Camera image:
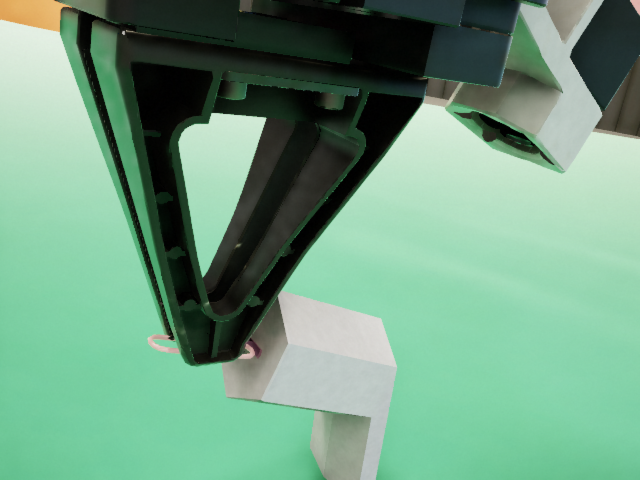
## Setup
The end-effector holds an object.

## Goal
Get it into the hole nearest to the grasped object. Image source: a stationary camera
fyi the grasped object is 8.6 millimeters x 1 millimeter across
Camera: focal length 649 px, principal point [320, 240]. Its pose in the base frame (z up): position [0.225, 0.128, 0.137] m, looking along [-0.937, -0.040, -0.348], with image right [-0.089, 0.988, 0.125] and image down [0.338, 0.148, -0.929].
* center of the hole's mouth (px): [251, 344]
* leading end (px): [253, 350]
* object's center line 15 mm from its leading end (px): [200, 345]
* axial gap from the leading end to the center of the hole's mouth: 0.4 mm
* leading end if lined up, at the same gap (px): [249, 344]
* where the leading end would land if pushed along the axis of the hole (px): [254, 350]
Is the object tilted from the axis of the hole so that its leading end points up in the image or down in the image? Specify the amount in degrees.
5° up
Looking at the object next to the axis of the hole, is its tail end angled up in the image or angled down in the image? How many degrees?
5° down
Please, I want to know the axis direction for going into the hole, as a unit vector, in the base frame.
[-0.54, 0.76, -0.36]
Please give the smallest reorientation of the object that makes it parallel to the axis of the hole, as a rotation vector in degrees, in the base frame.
[-5, -3, 0]
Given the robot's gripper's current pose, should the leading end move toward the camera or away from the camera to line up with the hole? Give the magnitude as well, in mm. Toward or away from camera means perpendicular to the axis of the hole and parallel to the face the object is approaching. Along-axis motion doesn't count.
2.2 mm away
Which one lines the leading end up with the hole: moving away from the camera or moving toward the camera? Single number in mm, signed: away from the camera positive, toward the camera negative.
2.2
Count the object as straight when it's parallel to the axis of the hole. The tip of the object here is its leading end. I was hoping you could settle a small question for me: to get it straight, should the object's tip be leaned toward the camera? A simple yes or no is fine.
No
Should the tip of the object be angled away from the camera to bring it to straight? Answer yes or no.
yes
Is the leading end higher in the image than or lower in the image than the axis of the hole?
lower
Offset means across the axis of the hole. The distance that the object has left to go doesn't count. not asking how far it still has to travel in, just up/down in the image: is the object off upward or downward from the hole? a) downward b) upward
a
